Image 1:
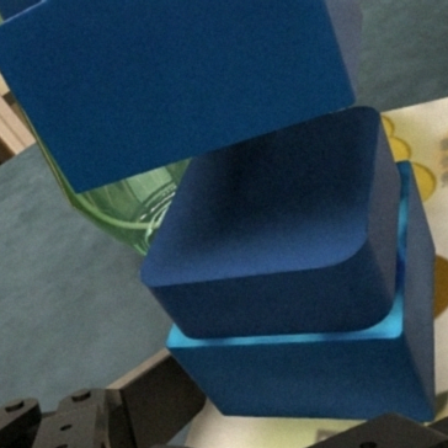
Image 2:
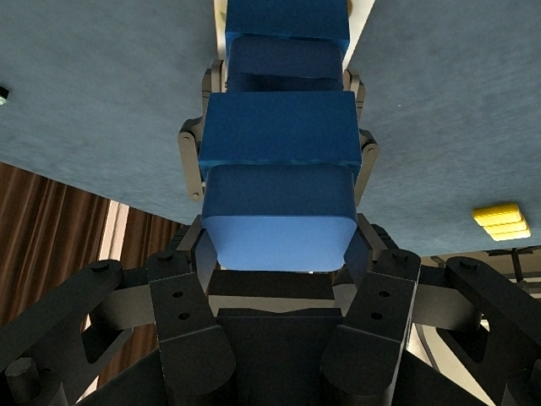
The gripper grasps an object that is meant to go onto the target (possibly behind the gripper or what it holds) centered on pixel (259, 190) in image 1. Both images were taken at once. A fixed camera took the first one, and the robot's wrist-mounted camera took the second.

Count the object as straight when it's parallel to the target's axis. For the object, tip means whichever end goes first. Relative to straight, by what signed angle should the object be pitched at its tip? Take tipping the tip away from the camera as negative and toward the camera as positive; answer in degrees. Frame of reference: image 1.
-9°

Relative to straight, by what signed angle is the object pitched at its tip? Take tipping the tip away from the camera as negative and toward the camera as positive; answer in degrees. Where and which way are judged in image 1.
+9°

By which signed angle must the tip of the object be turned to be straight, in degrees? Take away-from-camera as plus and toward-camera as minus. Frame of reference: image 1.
+9°

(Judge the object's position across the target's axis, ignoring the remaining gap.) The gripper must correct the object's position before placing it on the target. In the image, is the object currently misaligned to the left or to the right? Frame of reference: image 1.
To the right

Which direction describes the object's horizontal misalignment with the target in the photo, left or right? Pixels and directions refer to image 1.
Right

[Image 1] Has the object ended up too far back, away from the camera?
Yes

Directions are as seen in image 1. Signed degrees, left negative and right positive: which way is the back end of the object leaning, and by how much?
+3°

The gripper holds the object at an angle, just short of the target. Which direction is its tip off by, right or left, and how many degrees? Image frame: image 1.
Left, 3 degrees

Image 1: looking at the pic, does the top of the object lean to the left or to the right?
right
